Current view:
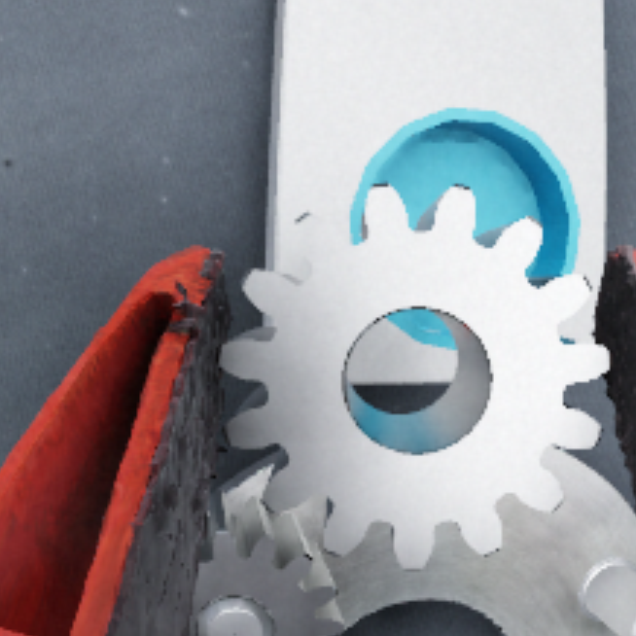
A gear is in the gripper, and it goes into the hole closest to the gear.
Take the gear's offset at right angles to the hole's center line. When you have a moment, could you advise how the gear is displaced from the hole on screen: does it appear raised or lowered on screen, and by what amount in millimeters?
Lowered, 17.7 mm
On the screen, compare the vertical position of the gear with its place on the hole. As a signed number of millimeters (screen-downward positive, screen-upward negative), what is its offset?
+17.7 mm
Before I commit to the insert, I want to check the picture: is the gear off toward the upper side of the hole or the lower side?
It's off toward the lower side in the picture.
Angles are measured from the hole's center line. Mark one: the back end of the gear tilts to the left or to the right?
left
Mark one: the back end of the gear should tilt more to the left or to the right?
right
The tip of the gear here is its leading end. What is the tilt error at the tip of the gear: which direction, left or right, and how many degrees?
Right, 10°
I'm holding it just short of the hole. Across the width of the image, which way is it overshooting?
To the left.
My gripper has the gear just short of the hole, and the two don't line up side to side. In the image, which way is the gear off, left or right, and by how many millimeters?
Left, 28.3 mm
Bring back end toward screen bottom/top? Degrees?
Toward screen bottom, 3°
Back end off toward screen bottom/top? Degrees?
Toward screen top, 3°
